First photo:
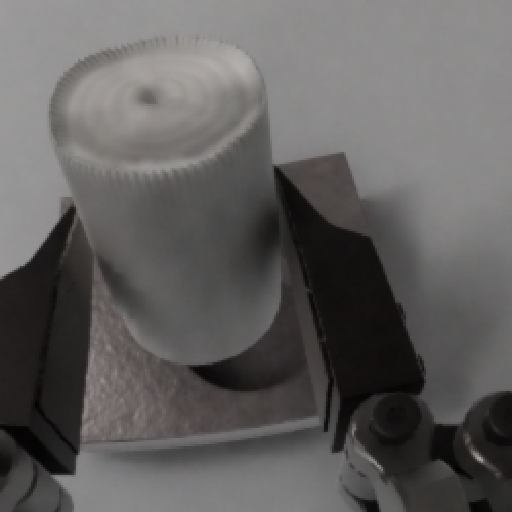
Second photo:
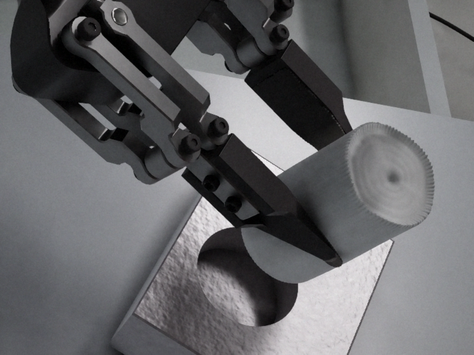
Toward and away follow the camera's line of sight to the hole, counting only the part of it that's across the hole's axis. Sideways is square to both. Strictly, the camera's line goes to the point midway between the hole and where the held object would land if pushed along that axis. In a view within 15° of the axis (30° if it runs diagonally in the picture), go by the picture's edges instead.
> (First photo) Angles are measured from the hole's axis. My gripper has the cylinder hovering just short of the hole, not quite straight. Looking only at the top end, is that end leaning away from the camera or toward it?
Away from the camera.

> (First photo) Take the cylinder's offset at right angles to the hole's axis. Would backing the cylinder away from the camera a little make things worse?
Yes

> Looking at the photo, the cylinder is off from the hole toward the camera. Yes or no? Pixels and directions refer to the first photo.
No

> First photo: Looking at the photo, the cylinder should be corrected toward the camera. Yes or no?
Yes

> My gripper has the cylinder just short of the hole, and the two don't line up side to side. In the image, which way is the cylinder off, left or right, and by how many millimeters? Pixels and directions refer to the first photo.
Left, 10.4 mm
